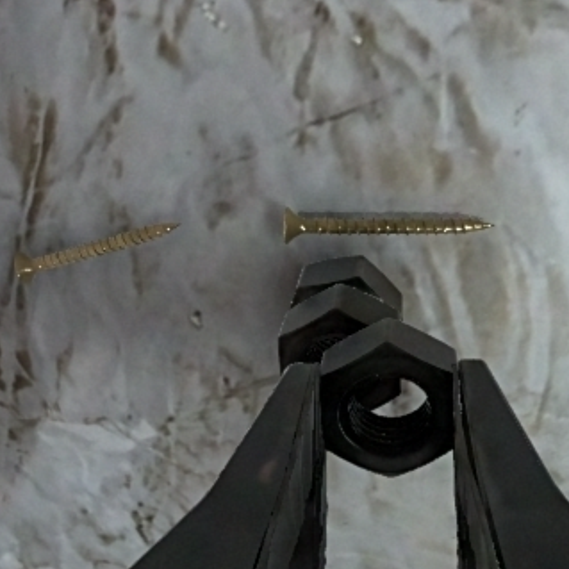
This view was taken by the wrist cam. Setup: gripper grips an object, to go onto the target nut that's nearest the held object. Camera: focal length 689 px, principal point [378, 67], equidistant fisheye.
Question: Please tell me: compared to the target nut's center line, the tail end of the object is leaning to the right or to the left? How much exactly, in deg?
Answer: Left, 1°
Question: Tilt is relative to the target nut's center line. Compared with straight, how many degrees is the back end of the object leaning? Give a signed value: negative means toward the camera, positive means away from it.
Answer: -7°
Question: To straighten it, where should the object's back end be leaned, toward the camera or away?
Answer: It should be leaned away from the camera.
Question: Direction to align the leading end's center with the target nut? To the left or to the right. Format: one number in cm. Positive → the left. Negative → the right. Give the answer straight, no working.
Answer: 0.9
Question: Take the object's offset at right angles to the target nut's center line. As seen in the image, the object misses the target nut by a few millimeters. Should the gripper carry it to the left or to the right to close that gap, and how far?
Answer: To the left, 9 mm
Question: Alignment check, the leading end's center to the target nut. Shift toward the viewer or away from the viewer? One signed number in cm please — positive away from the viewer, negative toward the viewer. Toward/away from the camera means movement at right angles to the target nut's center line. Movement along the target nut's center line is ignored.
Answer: 0.3
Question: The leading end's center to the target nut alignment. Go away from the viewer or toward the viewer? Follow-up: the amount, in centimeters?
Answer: Away, 0.3 cm
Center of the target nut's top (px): [339, 370]
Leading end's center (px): [390, 381]
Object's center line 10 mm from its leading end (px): [389, 410]
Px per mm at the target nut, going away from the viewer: 4.8
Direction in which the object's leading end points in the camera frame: [0.04, -0.01, 1.00]
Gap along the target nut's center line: 0.6 cm
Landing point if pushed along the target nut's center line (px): [391, 363]
